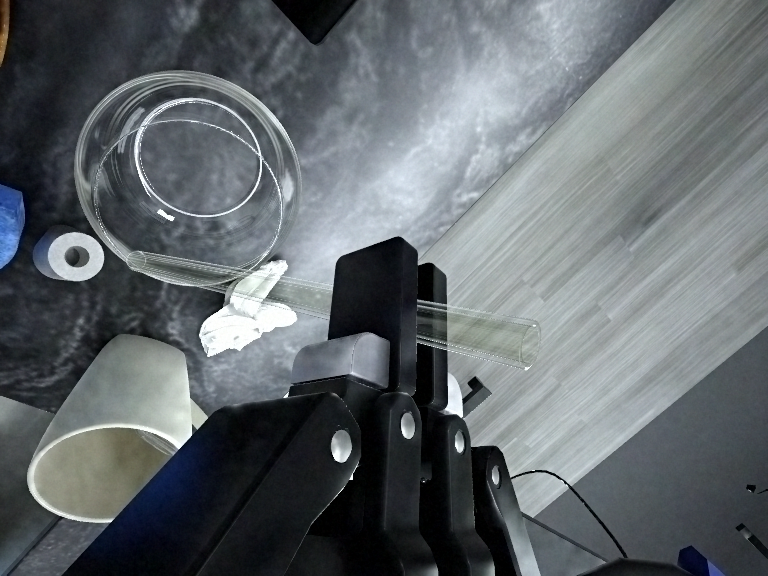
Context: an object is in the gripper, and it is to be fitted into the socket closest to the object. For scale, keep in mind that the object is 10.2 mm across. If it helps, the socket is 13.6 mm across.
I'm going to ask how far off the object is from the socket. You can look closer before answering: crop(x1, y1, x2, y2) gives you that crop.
crop(40, 170, 190, 320)
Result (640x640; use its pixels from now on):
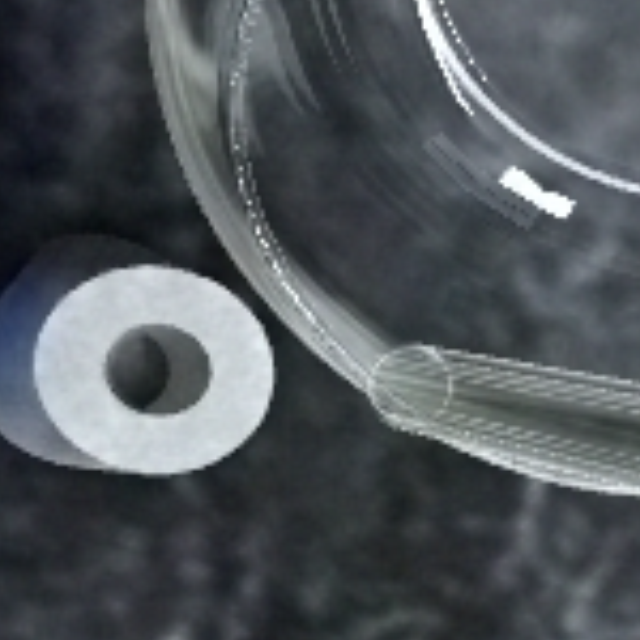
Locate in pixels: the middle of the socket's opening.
(158, 370)
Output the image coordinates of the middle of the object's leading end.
(409, 386)
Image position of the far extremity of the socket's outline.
(211, 371)
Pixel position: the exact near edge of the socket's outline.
(104, 368)
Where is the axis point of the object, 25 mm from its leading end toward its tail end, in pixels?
(495, 405)
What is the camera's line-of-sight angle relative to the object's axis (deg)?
20
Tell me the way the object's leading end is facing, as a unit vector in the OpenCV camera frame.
[-0.74, -0.12, 0.66]
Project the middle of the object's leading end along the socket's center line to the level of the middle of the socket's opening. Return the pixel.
(161, 380)
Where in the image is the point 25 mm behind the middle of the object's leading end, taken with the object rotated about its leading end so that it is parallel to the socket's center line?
(507, 389)
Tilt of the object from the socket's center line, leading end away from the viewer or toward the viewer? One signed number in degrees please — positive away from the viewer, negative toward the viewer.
3
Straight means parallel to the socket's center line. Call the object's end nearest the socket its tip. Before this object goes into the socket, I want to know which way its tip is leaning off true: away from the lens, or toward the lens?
Away from the lens
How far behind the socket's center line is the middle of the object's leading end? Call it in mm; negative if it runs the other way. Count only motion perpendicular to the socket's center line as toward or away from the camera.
0.3
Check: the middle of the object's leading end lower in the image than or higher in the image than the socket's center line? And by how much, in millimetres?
1.6 mm lower
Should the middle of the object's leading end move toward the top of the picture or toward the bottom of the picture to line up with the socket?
Up
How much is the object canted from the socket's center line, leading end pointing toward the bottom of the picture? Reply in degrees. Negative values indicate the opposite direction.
-4
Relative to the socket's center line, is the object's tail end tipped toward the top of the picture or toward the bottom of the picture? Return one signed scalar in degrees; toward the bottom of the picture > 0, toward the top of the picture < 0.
4
